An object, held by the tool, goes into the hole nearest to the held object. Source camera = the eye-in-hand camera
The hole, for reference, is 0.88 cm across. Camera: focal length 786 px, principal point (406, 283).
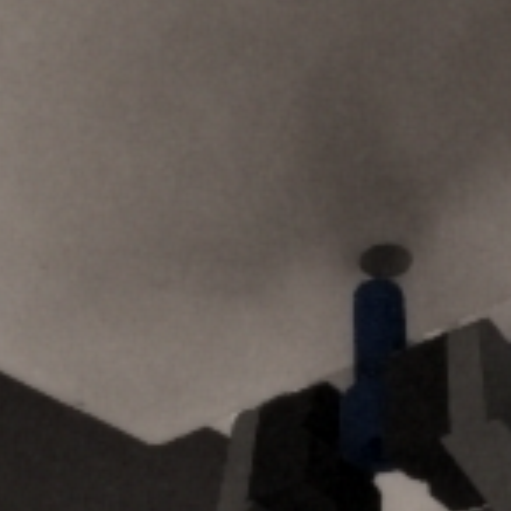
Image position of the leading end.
(378, 295)
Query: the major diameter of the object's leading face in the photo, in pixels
50
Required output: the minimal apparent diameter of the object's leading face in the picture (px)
34
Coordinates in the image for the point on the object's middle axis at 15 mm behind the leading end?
(383, 369)
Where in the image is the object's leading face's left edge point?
(353, 297)
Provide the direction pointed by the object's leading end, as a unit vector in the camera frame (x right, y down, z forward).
[-0.07, -0.73, 0.68]
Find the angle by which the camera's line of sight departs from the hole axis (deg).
50
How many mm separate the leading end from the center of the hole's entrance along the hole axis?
7 mm
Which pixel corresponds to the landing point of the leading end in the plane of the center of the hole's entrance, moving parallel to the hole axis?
(376, 263)
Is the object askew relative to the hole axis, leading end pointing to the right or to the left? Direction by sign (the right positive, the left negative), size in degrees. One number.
1
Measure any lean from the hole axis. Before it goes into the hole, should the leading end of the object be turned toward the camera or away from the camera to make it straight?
toward
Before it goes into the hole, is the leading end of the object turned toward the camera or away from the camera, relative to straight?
away
